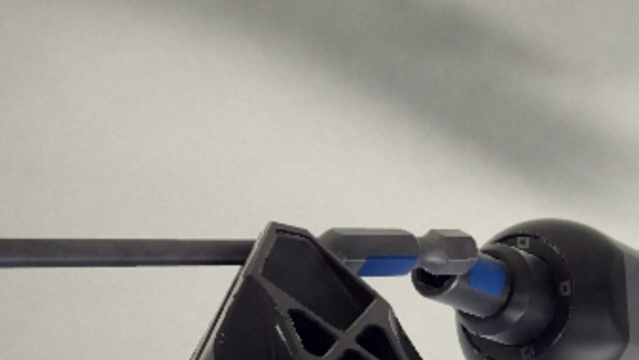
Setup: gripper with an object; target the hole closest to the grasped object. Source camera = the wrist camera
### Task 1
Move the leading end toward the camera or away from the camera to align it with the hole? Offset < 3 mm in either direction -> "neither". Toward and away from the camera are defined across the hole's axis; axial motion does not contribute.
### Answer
Away

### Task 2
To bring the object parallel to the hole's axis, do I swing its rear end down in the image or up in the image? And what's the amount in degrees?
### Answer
Up, 17 deg

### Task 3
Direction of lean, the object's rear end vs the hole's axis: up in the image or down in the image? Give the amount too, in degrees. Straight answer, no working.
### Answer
Down, 17 deg

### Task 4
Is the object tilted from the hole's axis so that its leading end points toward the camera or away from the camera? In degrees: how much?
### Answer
Toward, 9 deg

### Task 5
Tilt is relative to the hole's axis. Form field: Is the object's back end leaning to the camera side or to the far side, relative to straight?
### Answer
The back end leans 9° to the far side.

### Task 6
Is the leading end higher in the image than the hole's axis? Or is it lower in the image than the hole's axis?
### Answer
Higher

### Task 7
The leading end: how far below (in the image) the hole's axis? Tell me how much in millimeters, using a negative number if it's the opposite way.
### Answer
-4.2
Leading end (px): (466, 251)
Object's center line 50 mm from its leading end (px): (176, 252)
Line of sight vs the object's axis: 48 deg
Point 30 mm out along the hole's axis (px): (313, 220)
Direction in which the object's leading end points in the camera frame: [0.73, 0.03, 0.68]
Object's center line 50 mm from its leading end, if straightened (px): (240, 157)
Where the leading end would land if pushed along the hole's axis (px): (479, 257)
